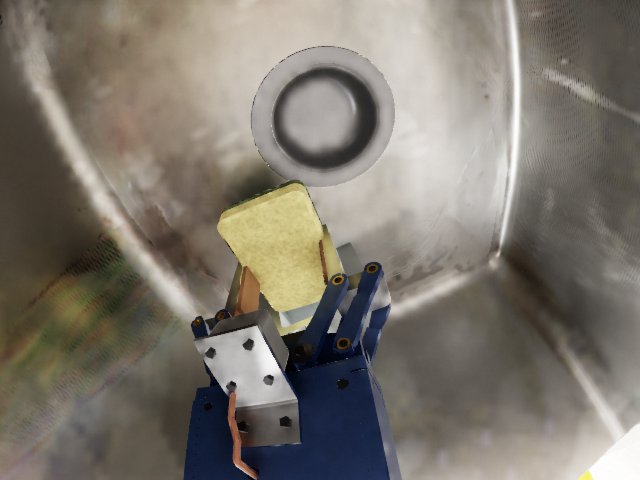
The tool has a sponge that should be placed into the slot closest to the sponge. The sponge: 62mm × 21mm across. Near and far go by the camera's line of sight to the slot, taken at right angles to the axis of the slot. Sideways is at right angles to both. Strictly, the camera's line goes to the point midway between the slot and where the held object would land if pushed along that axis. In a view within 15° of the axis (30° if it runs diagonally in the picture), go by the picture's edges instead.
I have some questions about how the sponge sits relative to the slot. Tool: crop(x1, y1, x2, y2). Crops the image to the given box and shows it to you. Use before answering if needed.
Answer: crop(200, 150, 420, 370)
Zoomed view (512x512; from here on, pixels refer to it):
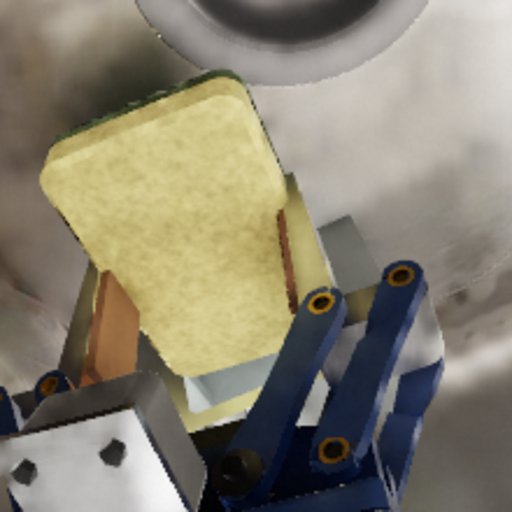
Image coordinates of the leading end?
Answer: (258, 339)
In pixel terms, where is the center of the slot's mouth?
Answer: (267, 356)
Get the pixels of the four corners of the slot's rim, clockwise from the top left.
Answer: (181, 366), (341, 297), (362, 343), (191, 415)
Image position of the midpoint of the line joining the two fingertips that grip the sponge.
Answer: (203, 230)
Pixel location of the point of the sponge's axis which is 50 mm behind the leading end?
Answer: (199, 237)
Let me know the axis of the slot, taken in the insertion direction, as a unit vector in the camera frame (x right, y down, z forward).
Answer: [0.33, 0.71, 0.62]
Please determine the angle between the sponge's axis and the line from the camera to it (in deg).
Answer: 46 degrees
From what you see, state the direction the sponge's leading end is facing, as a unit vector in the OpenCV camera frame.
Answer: [0.34, 0.74, 0.57]
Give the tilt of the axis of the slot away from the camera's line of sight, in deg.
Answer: 41 degrees
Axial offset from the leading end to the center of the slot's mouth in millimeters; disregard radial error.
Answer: 3 mm
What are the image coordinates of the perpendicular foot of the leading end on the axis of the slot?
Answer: (264, 350)
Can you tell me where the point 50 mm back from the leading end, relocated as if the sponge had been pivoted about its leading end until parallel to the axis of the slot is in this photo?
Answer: (200, 244)
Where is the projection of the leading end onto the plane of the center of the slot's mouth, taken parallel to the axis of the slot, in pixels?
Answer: (262, 344)
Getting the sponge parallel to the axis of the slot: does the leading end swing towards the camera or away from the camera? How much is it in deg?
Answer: Away, 4 degrees
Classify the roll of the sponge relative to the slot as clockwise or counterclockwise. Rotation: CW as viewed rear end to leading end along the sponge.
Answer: Clockwise
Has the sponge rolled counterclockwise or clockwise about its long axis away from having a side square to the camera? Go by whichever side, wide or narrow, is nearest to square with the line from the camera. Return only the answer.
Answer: Clockwise
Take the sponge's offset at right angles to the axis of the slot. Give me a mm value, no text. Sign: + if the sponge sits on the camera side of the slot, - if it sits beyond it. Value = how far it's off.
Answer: -6
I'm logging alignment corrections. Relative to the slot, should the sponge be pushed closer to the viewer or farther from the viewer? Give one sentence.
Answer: It should be pushed closer to the viewer.
